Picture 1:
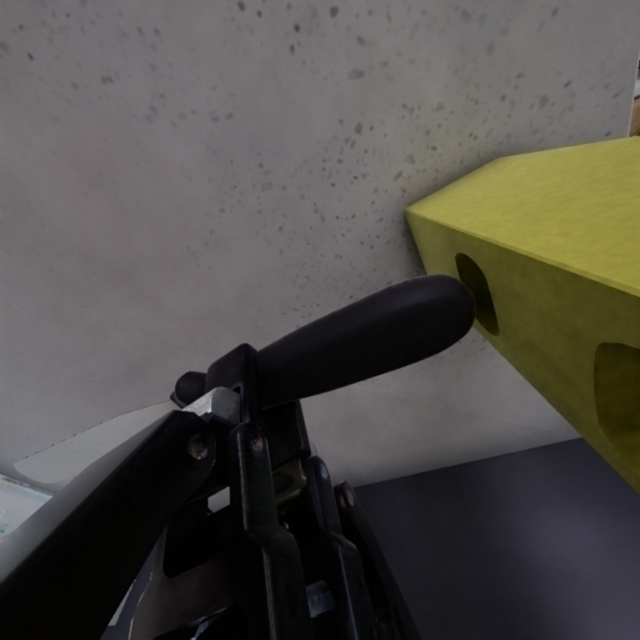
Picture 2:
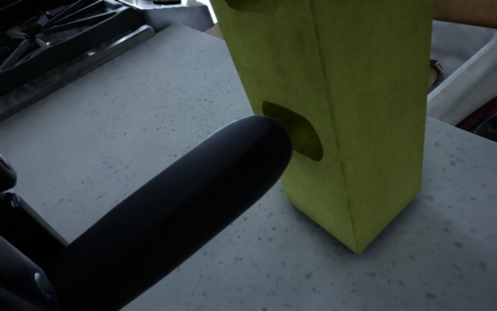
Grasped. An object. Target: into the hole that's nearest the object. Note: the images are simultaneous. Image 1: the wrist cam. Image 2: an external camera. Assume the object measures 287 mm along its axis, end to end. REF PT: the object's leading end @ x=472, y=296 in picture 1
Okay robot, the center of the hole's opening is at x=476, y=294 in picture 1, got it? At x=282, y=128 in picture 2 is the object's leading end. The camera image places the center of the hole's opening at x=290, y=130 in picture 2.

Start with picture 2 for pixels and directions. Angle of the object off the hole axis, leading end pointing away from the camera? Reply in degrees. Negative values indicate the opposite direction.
-1
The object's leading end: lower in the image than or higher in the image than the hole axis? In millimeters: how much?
Higher, 2.6 mm
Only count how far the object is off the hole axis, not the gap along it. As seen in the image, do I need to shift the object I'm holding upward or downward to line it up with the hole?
downward
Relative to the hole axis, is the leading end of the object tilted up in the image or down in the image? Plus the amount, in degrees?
0 deg
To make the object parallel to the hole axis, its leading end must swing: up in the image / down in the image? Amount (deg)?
0 deg
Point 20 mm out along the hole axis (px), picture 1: x=419, y=318
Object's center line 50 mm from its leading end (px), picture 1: x=339, y=348
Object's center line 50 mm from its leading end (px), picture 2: x=170, y=216
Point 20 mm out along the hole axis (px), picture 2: x=249, y=162
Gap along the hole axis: 1.9 mm
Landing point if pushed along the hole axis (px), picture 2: x=286, y=125
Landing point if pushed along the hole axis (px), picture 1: x=478, y=293
